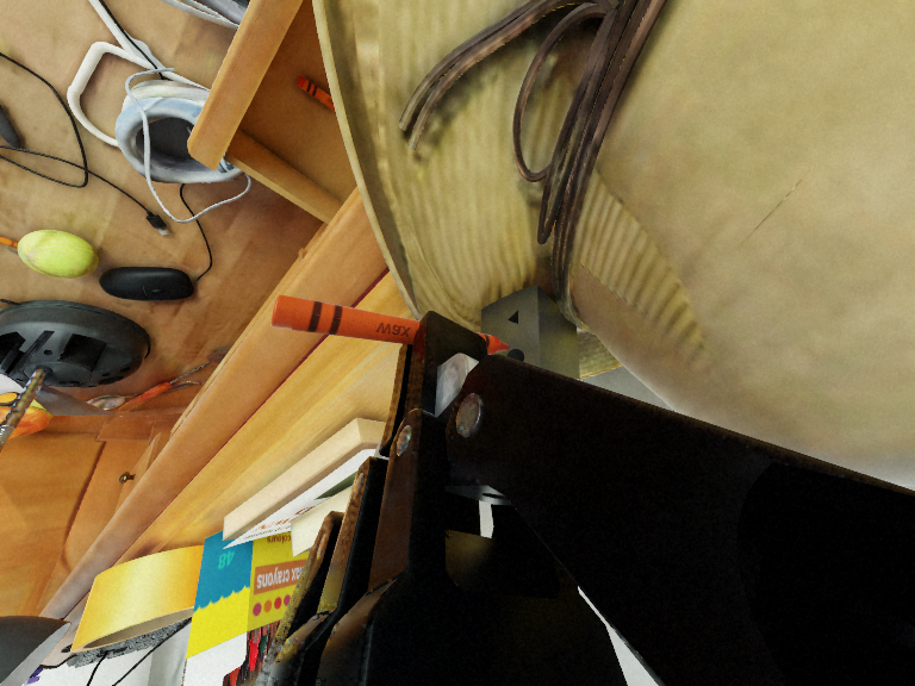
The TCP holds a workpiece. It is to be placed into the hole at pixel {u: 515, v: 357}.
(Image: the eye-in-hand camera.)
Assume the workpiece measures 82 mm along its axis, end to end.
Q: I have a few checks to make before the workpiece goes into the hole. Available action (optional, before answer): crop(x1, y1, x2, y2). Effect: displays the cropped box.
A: crop(430, 300, 550, 420)
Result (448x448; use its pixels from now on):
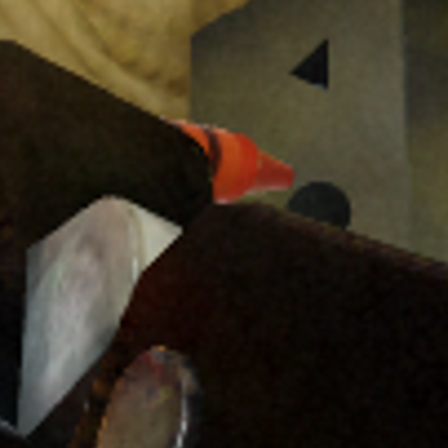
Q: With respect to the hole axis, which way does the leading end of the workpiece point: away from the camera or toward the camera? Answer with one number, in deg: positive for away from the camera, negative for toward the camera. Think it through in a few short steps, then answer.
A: Leading end at [288, 177]
10 mm back along its center line: [228, 167]
If it were straight, that would be at [227, 162]
The difference has a component of 2.2 px toward the camera
At about 7.08 px/mm, that's 2.2 / 7.08 = 0.3 mm
Its tail end leans asin(0.3 / 10) = 2° that way, so its leading end points away from the camera
Final answer: 2
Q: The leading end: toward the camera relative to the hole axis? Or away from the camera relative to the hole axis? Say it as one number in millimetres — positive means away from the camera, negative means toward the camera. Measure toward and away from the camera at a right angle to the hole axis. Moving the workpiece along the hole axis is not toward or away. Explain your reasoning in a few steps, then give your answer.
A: Leading end at [288, 177], hole at [316, 214]
Gap along the axis ≈ 13.6 mm
Pushed straight in, it lands at [361, 195]
Its miss has a component of 38.7 px toward the camera
Scale that way ≈ 6.81 px/mm
Offset = 38.7 / 6.81 = 5.7 mm
Final answer: -5.7
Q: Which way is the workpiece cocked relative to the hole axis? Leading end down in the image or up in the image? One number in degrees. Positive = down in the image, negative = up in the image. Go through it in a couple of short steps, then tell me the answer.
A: Leading end at [288, 177]
10 mm back along its center line: [228, 167]
If it were straight, that would be at [227, 162]
The difference has a component of 5.1 px down in the image
At about 9.65 px/mm, that's 5.1 / 9.65 = 0.5 mm
Its tail end leans asin(0.5 / 10) = 3° that way, so its leading end points up in the image
Final answer: -3
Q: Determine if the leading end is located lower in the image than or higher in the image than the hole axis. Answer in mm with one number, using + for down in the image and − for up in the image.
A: -3.5
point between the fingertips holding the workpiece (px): [45, 157]
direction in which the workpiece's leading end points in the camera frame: [0.74, 0.11, 0.67]
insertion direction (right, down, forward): [0.75, 0.17, 0.64]
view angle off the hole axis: 38 degrees
